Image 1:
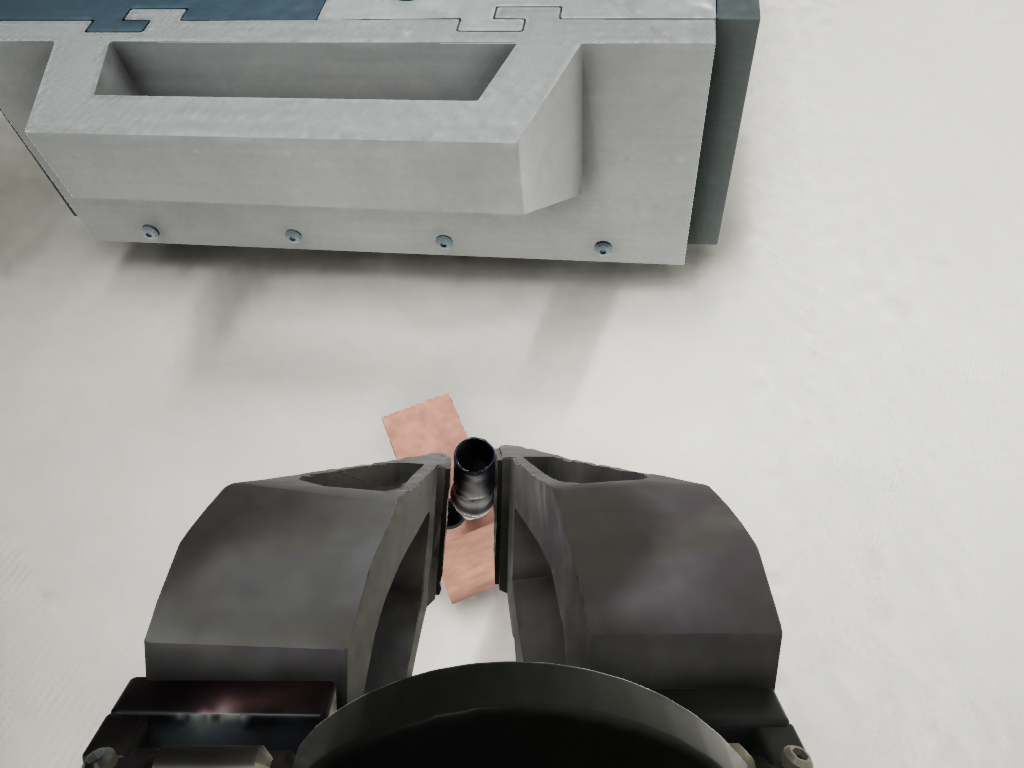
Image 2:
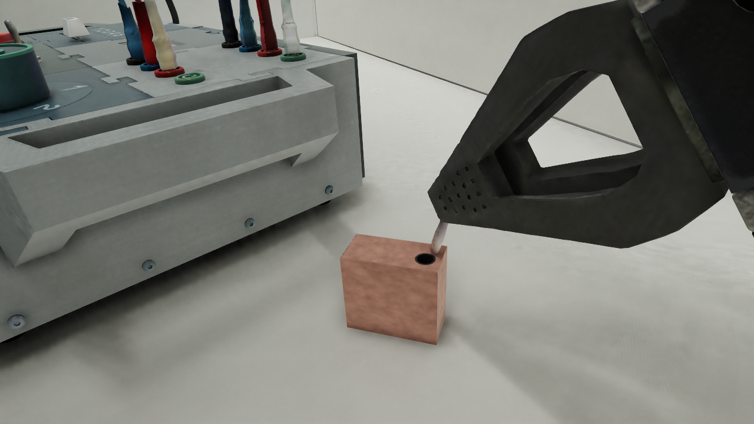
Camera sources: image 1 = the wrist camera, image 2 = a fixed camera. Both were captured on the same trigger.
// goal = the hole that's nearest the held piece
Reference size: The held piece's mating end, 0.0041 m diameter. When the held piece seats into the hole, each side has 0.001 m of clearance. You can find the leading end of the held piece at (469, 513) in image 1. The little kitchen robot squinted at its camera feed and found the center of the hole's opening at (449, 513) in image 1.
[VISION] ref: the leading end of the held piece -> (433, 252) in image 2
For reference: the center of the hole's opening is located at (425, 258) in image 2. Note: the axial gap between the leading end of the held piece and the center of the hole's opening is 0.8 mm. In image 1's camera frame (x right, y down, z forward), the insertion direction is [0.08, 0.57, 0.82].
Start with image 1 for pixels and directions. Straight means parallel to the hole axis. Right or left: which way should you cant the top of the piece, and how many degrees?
Left, 4 degrees

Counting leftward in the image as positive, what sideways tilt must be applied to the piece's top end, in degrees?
4°

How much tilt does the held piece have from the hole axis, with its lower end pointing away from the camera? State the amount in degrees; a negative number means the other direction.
13

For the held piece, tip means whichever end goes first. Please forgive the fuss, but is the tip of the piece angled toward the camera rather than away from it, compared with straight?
No

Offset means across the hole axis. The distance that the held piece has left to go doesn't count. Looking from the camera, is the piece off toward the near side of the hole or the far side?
Near side

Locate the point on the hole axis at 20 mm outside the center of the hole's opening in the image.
(435, 470)

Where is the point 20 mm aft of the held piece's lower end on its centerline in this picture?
(470, 488)

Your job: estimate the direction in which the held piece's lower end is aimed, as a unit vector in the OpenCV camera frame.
[-0.06, 0.40, 0.91]

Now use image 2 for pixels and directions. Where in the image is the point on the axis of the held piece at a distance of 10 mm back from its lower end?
(440, 230)

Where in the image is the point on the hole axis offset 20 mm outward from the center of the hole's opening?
(425, 212)

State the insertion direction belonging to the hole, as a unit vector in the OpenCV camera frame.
[0.05, 0.87, 0.49]

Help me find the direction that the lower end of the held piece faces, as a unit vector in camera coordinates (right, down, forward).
[-0.19, 0.84, 0.50]

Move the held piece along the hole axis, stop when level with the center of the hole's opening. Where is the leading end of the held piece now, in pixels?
(433, 253)

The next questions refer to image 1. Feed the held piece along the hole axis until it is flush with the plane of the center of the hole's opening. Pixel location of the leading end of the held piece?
(470, 515)

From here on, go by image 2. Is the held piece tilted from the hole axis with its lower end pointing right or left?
Left
